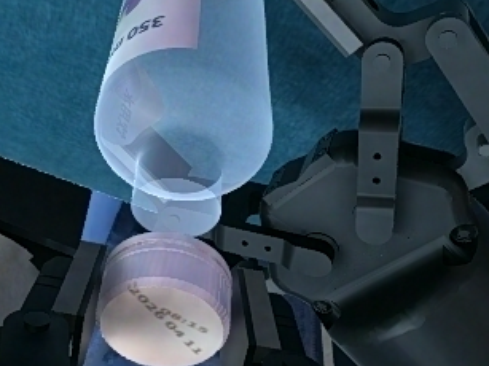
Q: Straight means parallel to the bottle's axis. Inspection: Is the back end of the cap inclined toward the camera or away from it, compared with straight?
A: The back end is inclined 8.8° toward the camera.
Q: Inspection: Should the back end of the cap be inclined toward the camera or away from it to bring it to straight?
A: The back end should be inclined 8.8° away from the camera.
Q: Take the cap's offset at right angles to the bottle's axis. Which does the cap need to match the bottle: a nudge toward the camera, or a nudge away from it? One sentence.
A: It needs a nudge toward the camera.
